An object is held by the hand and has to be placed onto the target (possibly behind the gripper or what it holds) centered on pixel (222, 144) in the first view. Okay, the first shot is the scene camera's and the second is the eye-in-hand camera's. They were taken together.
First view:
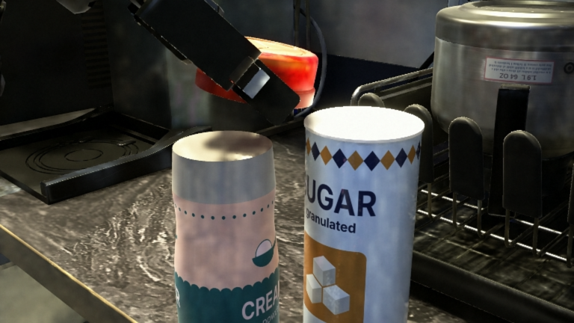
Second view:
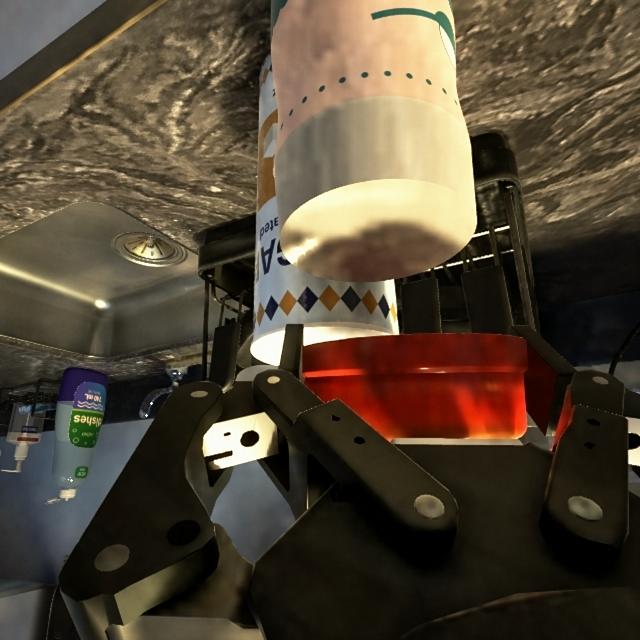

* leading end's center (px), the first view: (253, 92)
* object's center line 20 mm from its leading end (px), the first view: (259, 61)
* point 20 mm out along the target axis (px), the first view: (221, 113)
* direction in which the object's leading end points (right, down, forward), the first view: [-0.18, 0.94, 0.29]
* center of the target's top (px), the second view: (376, 242)
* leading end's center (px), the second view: (407, 346)
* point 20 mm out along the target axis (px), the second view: (380, 298)
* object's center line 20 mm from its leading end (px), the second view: (410, 403)
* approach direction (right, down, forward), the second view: [-0.03, -0.94, 0.34]
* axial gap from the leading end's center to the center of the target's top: 28.3 mm
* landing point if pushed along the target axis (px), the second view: (400, 273)
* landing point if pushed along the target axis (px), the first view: (254, 135)
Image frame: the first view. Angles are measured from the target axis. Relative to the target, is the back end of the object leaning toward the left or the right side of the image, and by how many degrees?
Toward the right side, 10 degrees
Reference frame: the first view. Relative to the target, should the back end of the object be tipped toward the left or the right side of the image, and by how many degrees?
Toward the left side, 10 degrees
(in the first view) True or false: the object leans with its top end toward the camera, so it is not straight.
False
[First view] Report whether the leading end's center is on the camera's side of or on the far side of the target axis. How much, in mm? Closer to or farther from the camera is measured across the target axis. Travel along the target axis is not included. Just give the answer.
17.5 mm to the far side
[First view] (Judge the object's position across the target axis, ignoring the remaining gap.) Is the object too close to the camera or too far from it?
Too far
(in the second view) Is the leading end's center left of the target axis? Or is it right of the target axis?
right
